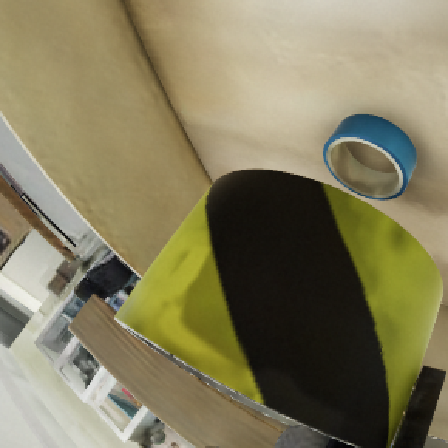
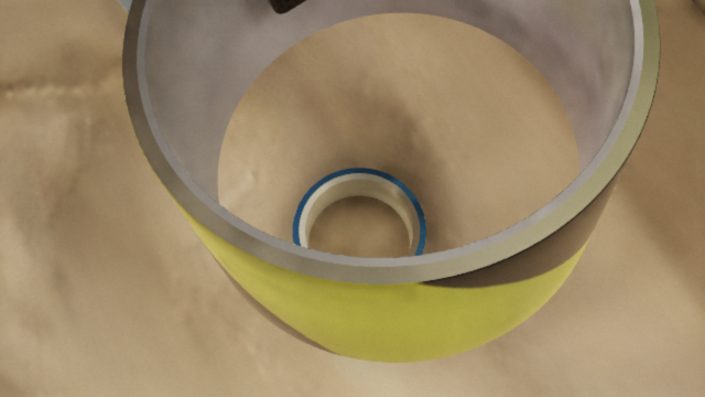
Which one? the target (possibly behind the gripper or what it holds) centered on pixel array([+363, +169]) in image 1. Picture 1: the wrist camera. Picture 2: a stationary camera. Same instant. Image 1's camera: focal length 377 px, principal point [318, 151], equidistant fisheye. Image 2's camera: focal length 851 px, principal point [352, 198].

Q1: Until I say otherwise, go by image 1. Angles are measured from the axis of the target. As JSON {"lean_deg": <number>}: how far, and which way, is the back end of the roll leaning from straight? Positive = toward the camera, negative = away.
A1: {"lean_deg": 4}
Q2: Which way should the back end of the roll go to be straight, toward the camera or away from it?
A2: Away from the camera, by 4°.
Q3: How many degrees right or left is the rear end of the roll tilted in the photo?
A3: 3° right.
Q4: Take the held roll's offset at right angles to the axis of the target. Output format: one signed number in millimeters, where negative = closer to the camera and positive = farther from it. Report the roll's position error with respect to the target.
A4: 8
